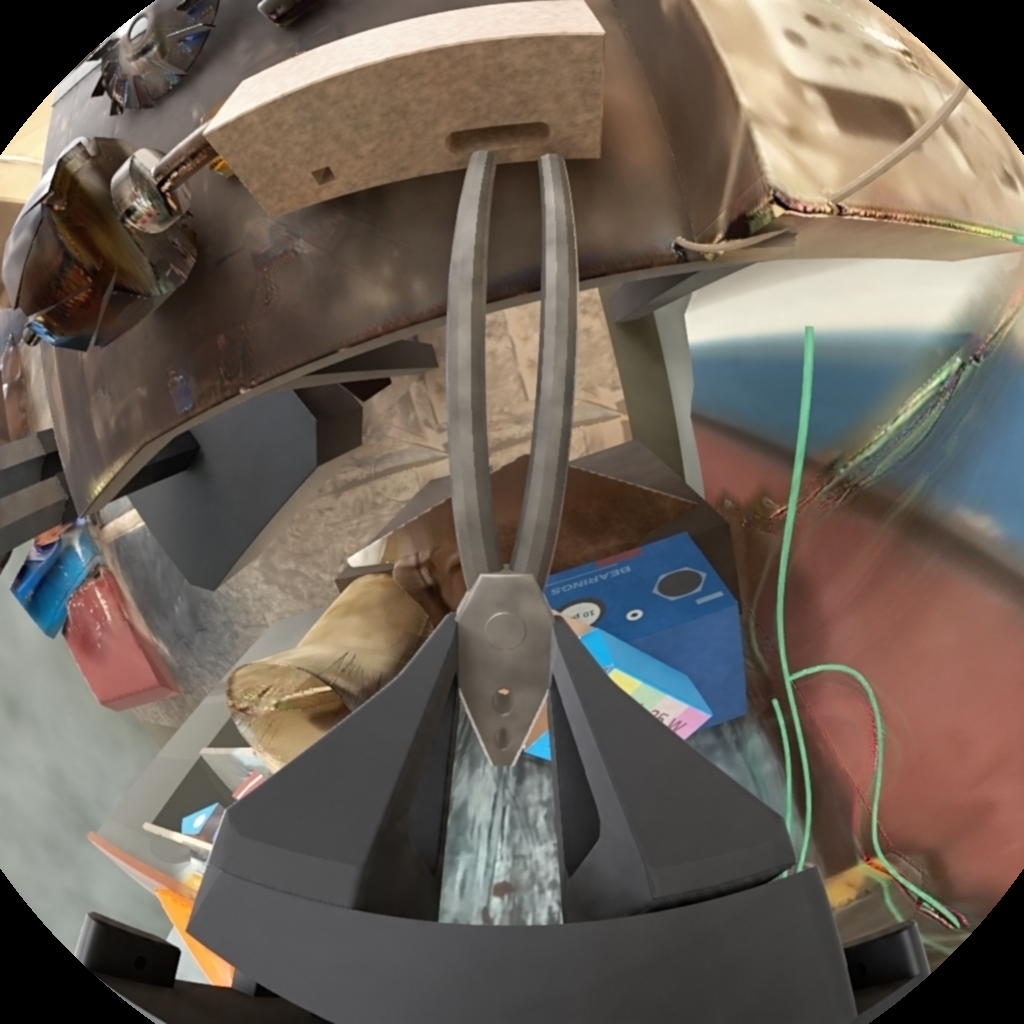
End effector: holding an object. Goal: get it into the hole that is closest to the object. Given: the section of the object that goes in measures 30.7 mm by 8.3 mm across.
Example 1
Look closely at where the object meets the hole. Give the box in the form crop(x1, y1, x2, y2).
crop(190, 50, 780, 640)
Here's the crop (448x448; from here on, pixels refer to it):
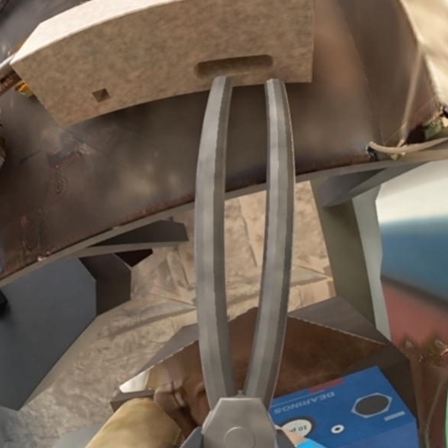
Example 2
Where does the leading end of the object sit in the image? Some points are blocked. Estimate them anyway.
x=248, y=81
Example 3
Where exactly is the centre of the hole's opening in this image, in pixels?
x=234, y=66
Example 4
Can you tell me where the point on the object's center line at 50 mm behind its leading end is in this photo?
x=244, y=204
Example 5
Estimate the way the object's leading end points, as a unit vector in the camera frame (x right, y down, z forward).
[0.03, -0.99, -0.13]
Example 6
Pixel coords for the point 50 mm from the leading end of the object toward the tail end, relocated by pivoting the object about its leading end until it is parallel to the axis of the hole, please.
x=256, y=184
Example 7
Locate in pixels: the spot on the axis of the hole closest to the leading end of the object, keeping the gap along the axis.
x=235, y=82
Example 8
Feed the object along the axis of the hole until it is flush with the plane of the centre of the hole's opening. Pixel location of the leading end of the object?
x=247, y=66
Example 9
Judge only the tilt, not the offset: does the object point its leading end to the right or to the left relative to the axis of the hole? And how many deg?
Right, 4°
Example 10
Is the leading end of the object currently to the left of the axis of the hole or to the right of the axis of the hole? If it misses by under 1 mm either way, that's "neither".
Right
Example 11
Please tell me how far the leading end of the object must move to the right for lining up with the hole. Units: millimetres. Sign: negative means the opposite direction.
-5
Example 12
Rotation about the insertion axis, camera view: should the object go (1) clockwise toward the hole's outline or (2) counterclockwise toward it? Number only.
2
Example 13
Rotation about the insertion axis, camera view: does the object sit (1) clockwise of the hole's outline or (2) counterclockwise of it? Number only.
1
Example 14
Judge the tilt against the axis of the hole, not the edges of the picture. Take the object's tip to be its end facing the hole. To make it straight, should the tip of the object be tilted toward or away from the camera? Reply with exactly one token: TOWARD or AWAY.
AWAY
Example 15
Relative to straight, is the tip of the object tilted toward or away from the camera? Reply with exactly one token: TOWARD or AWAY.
TOWARD
